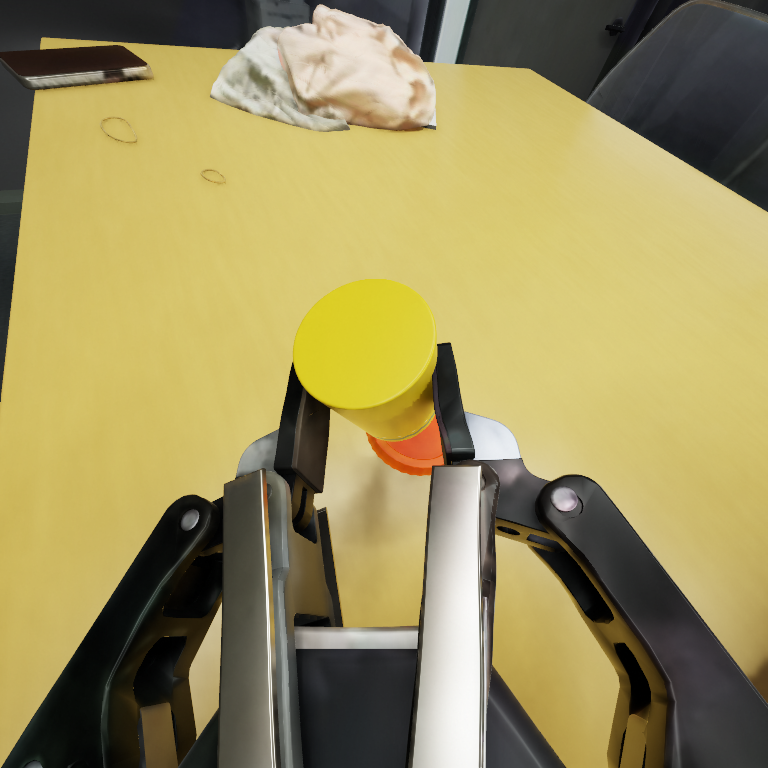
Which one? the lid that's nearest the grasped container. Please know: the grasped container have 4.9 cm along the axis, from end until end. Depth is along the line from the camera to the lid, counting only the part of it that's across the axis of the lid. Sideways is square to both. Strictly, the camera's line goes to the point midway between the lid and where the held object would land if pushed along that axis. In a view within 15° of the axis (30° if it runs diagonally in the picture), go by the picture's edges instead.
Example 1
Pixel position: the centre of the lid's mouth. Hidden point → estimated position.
[418, 420]
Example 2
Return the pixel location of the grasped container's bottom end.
[395, 399]
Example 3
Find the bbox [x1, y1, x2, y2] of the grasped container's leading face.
[354, 361, 439, 442]
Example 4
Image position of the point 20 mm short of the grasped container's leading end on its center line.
[384, 379]
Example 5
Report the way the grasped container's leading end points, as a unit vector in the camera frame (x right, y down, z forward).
[0.23, 0.39, 0.89]
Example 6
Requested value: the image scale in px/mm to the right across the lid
2.1
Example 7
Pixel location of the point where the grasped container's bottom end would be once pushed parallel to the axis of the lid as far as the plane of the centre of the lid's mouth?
[384, 432]
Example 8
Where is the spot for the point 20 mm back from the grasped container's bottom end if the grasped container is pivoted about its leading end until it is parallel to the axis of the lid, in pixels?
[405, 369]
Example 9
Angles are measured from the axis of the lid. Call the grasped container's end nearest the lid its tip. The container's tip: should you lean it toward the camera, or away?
toward
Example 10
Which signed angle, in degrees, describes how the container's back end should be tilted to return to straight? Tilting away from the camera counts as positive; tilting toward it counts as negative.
+19°
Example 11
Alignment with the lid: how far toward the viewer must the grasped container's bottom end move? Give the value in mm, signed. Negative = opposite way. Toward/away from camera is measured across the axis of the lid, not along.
-12.7
